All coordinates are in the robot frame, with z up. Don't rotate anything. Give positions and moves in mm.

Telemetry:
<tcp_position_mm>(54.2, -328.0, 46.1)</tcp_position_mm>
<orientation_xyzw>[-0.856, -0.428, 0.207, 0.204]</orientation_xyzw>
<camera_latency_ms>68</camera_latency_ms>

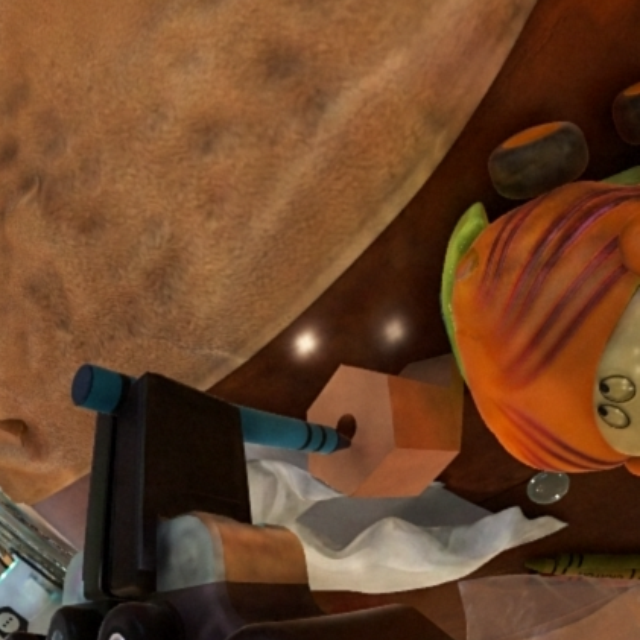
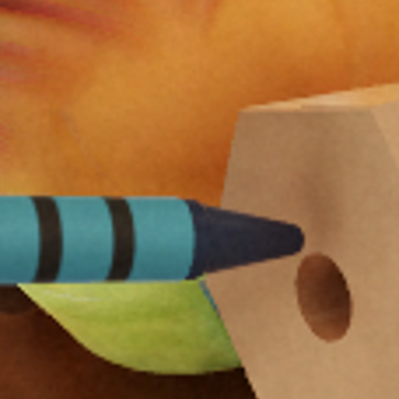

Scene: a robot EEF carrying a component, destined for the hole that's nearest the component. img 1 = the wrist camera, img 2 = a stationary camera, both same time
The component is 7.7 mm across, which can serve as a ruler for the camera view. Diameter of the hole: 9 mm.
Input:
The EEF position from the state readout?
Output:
(54.2, -328.0, 46.1)
